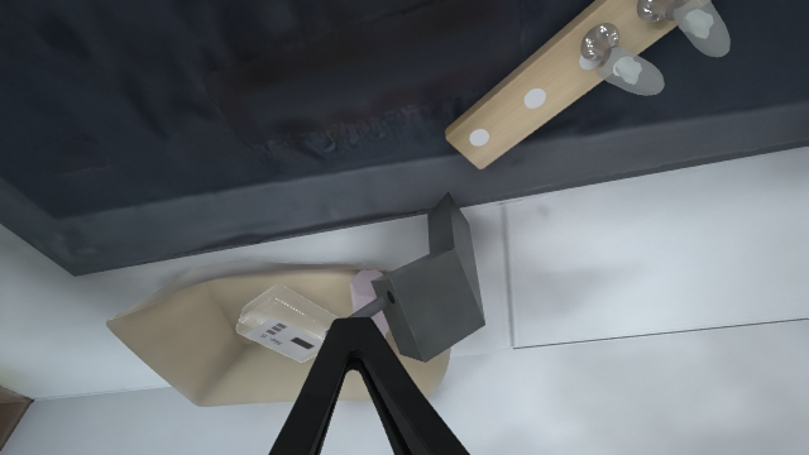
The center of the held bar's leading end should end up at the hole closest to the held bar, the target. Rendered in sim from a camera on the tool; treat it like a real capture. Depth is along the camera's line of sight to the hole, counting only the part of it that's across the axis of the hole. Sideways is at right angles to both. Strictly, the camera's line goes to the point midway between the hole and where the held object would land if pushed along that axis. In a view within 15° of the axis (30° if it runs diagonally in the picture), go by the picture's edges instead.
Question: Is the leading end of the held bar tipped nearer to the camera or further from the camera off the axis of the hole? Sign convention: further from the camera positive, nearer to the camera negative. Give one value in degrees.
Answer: +7
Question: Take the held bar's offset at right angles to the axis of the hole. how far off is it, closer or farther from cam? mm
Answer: farther, 4.3 mm
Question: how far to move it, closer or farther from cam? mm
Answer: closer, 4.3 mm
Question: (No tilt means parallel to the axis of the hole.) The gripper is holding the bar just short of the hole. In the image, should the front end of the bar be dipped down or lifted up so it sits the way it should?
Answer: down
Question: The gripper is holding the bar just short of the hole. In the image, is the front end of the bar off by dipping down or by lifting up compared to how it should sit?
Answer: up
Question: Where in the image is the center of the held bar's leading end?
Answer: [383, 301]
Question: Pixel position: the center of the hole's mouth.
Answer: [391, 297]
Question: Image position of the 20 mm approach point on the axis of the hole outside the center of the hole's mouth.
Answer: [346, 319]
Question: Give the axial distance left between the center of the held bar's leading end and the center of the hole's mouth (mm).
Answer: 2.1 mm
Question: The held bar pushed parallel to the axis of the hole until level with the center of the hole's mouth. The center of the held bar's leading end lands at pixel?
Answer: [387, 299]
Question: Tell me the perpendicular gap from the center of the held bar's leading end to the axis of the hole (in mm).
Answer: 4.3 mm
